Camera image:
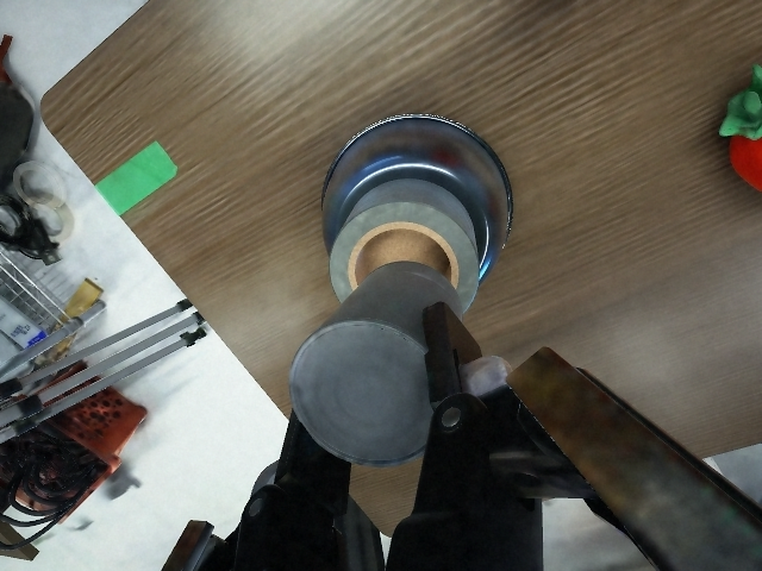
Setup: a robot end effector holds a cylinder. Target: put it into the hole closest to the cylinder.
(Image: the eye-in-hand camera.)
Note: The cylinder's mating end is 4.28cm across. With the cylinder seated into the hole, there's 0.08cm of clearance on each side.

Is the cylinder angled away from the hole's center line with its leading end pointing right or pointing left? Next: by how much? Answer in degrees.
right, 7°
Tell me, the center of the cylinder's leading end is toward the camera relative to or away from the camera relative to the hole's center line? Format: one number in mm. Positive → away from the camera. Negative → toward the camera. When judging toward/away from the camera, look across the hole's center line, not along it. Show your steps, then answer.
Leading end at [406, 314], hole at [402, 274]
Gap along the axis ≈ 36.4 mm
Pushed straight in, it lands at [412, 274]
Its miss has a component of 2.0 px toward the camera
Scale that way ≈ 1.97 px/mm
Offset = 2.0 / 1.97 = 1.0 mm
=> -1.0
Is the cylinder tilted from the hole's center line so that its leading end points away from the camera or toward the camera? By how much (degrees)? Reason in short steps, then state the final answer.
Leading end at [406, 314]
50 mm back along its center line: [377, 373]
If it were straight, that would be at [393, 400]
The difference has a component of 21.6 px toward the camera
At about 2.74 px/mm, that's 21.6 / 2.74 = 7.9 mm
Its tail end leans asin(7.9 / 50) = 9° that way, so its leading end points away from the camera
=> away, 9°
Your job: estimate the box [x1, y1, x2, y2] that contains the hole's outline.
[354, 228, 451, 316]
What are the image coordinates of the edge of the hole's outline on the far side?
[395, 315]
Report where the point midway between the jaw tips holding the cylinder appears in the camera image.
[385, 357]
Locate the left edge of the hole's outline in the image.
[355, 266]
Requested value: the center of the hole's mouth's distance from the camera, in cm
21.1 cm
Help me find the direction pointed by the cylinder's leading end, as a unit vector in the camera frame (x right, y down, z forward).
[0.22, -0.28, 0.93]
